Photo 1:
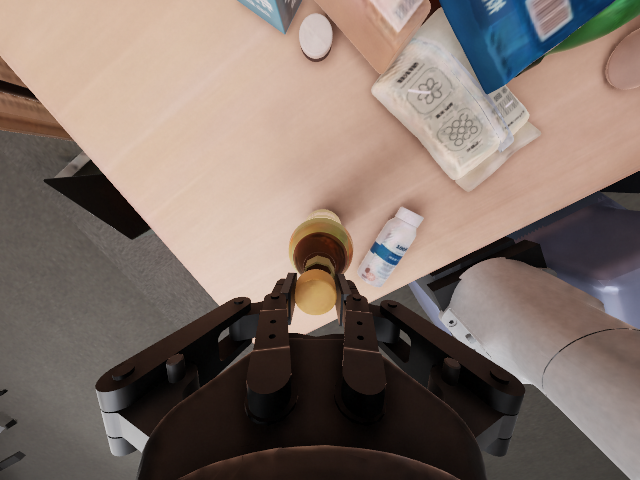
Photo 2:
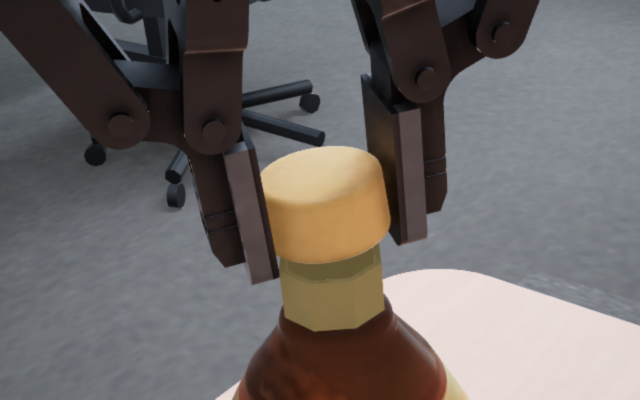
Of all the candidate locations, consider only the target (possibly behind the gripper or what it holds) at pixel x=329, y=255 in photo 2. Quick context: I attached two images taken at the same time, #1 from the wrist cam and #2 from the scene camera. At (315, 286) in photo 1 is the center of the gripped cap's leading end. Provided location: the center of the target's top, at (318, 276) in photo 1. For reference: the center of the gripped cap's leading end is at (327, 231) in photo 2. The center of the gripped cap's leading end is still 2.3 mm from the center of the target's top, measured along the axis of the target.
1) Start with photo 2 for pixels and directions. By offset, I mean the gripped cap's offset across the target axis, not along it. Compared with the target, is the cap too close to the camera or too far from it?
Too far
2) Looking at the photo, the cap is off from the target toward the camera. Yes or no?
No
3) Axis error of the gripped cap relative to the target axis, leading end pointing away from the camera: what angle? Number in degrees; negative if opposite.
1
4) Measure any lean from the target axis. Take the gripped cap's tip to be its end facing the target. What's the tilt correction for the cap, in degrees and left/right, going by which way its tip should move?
4° left
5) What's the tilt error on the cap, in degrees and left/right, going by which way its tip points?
4° right
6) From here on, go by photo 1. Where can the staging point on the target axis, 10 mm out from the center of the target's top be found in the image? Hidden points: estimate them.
(317, 283)
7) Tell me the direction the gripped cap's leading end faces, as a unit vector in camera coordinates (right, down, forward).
[-0.02, -0.30, 0.95]
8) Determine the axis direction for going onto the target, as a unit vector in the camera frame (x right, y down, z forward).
[0.04, -0.29, 0.96]
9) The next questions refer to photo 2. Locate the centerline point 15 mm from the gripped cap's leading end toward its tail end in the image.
(318, 176)
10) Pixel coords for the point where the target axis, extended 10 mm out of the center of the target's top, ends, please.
(325, 218)
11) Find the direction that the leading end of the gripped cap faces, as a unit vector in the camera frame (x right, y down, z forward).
[0.15, 0.87, 0.46]
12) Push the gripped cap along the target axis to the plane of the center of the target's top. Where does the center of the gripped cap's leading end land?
(328, 239)
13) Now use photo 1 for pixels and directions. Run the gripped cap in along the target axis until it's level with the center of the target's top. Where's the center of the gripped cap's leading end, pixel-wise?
(315, 285)
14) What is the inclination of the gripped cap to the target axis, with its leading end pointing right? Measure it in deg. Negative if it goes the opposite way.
-4
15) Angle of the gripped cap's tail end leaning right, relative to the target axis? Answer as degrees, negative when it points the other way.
4
